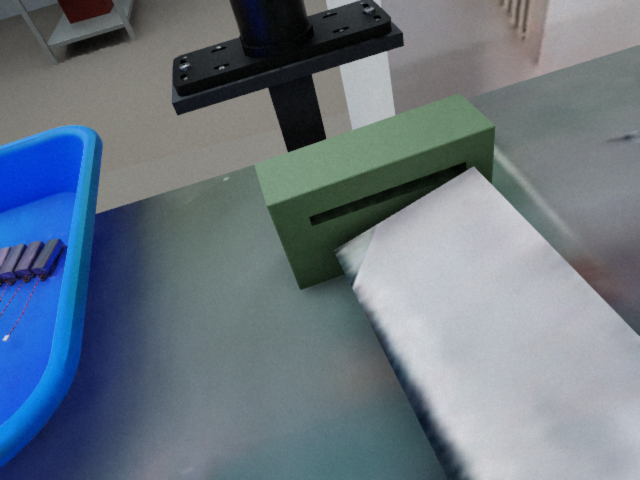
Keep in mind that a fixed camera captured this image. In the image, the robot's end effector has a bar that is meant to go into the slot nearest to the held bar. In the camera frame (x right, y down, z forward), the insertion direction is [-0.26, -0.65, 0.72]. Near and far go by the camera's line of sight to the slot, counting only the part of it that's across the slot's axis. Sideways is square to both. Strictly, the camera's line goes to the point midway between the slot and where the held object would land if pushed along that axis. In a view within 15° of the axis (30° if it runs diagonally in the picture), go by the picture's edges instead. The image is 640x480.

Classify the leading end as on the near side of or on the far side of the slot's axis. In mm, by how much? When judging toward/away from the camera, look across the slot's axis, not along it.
far side, 11.5 mm

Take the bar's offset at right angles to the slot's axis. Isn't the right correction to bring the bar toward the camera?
Yes

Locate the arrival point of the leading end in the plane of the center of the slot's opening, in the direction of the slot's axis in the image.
(400, 207)

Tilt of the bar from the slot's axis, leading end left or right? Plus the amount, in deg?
left, 2 deg

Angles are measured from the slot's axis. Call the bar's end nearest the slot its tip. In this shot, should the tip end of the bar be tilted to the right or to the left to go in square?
It should be tilted to the right.

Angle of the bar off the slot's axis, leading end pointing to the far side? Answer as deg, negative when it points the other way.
-3

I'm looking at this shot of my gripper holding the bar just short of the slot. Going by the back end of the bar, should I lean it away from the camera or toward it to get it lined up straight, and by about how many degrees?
Toward the camera, 3°

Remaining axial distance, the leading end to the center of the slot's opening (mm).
4.2 mm

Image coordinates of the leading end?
(403, 212)

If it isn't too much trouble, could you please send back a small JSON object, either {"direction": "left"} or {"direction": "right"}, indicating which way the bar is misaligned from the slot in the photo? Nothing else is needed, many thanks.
{"direction": "right"}

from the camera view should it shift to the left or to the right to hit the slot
to the left

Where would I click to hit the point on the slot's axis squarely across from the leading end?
(392, 199)

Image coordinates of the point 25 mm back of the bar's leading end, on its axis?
(428, 246)

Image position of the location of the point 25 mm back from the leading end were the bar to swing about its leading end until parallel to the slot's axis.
(425, 245)

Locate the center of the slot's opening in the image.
(389, 194)

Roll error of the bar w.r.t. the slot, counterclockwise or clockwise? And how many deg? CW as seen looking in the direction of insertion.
counterclockwise, 14 deg

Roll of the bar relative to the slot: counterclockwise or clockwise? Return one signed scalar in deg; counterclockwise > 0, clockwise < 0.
+14
